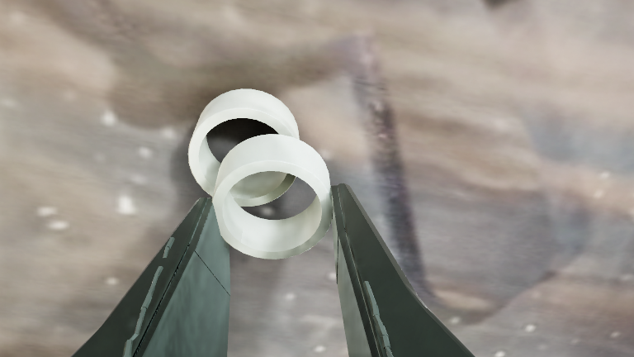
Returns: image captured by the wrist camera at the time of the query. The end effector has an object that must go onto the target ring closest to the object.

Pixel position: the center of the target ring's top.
(244, 160)
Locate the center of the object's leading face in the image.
(274, 183)
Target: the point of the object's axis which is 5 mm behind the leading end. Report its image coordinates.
(273, 198)
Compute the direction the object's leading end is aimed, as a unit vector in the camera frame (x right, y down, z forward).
[-0.04, -0.53, 0.85]
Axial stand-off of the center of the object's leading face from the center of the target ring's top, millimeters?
2.6 mm
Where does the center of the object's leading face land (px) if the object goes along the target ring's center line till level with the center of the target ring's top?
(274, 176)
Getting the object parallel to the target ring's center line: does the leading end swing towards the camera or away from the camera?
away
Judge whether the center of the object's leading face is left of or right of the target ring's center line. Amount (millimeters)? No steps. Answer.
6.0 mm right
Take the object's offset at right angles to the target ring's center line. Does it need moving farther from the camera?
No.
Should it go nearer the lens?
Yes
